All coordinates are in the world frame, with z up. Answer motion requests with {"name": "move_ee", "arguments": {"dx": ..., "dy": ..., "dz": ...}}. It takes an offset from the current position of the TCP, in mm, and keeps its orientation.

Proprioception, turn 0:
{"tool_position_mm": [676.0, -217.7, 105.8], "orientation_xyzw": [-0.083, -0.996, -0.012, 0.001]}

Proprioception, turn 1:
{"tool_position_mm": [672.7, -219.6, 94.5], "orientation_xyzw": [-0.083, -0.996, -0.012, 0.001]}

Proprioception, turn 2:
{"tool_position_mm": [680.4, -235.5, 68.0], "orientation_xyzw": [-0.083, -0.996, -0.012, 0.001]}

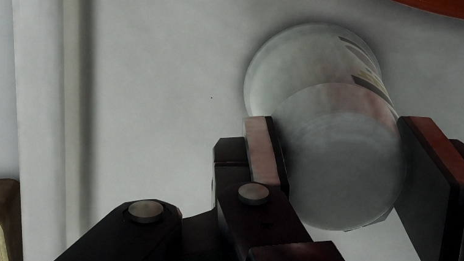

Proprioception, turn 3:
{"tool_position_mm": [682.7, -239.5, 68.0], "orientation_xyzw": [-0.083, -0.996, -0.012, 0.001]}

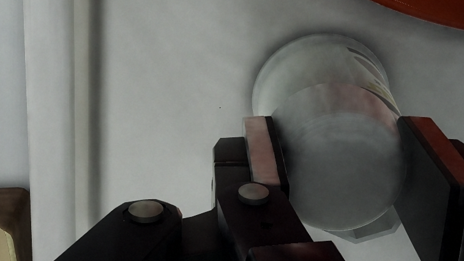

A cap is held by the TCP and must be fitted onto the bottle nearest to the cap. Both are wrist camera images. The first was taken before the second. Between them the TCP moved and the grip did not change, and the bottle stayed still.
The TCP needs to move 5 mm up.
{"name": "move_ee", "arguments": {"dx": 0.0, "dy": 0.0, "dz": 5.0}}

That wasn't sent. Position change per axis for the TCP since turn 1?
[10.0, -19.9, -26.5]

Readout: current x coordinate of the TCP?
682.7
